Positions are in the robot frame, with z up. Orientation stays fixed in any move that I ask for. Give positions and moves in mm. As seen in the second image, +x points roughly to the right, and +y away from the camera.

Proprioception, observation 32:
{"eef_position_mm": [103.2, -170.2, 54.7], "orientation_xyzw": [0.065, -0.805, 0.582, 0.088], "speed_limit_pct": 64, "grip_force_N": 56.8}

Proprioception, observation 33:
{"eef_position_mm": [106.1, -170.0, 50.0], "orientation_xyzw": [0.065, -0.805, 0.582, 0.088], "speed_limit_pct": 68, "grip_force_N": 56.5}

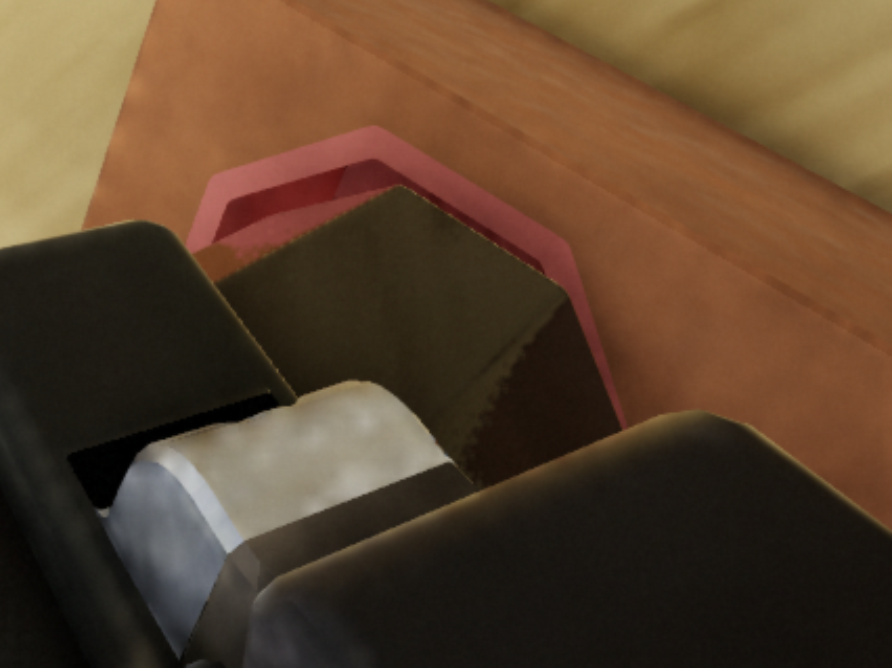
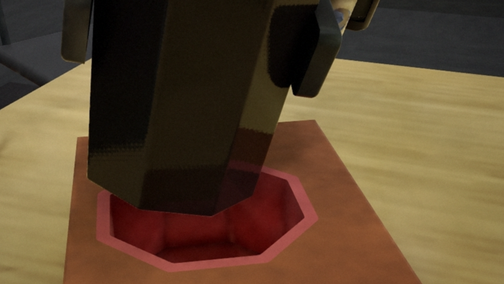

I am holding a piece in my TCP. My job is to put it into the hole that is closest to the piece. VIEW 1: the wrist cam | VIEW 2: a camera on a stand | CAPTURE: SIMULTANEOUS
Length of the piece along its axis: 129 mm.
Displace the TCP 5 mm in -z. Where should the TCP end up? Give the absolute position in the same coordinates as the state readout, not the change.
[106.1, -170.0, 45.0]
